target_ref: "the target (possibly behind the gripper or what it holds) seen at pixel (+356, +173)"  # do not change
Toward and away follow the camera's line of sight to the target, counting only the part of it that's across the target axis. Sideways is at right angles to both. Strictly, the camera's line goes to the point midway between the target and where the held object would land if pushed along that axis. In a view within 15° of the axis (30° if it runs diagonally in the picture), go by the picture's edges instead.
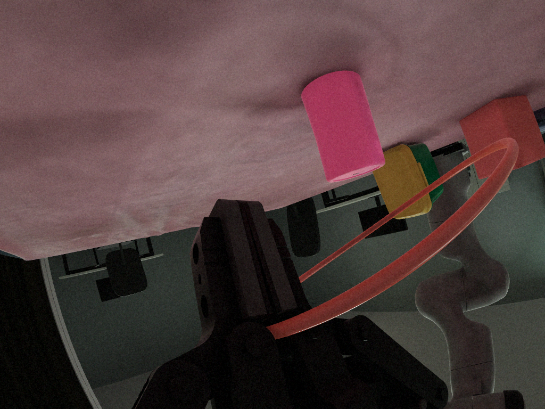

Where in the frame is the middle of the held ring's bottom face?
(374, 235)
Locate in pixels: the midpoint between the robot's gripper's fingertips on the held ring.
(233, 232)
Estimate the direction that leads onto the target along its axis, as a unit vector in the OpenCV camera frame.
[-0.27, -0.96, 0.09]
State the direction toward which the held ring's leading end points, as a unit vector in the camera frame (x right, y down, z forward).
[-0.53, -0.82, 0.22]
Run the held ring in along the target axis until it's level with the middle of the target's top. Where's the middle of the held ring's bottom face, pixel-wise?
(356, 174)
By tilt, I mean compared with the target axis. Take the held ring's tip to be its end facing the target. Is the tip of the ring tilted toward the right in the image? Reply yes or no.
no
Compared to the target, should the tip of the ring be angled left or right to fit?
Right.
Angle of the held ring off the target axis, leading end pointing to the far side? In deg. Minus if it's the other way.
2
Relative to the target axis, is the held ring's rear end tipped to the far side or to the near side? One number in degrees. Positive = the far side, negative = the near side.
-2
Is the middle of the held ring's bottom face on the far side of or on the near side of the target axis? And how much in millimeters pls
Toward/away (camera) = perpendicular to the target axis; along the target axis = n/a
Can't tell exactly from this view: somewhere between 11 mm to the near side and 5 mm to the far side. I'd look again from closer, or from another side.
